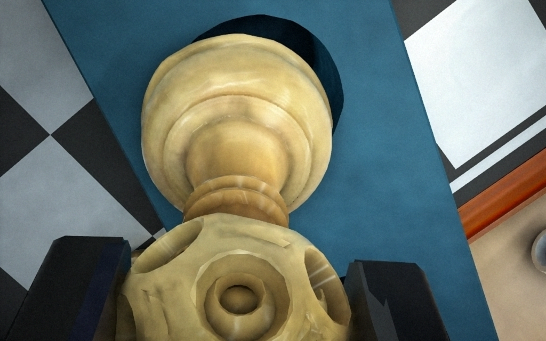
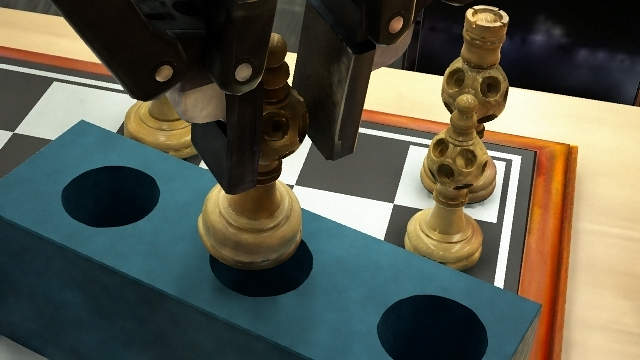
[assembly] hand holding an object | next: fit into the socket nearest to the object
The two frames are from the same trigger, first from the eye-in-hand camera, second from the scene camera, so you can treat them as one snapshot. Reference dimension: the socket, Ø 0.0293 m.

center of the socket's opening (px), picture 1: (257, 102)
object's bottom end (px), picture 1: (236, 123)
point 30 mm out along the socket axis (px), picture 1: (269, 167)
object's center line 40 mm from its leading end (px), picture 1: (229, 311)
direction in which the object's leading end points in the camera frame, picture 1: [-0.04, -0.51, 0.86]
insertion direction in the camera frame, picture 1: [-0.07, -0.37, 0.93]
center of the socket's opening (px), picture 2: (261, 260)
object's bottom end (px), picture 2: (250, 231)
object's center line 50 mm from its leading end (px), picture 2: (264, 96)
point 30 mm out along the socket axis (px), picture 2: (263, 177)
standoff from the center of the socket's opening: 13 mm
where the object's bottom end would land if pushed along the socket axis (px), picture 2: (249, 265)
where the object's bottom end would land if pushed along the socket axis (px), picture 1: (234, 101)

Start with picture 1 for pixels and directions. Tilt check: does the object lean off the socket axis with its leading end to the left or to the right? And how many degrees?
right, 3°

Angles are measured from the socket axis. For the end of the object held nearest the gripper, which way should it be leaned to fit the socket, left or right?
right

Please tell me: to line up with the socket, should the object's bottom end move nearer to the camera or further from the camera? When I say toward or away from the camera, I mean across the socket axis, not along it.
further

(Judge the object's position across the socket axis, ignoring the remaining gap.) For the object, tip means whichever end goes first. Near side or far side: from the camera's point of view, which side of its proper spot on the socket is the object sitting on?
Near side

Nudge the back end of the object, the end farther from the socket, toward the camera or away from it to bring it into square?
Toward the camera

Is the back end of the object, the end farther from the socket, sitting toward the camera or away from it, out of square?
Away from it

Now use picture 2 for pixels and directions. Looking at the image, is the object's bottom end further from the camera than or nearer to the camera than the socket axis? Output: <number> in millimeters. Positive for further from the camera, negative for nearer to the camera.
-2

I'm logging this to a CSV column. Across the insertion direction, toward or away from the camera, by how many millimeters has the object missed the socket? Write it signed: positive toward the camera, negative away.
2

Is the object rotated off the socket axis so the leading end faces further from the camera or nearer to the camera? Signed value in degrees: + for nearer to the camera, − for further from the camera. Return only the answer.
-9
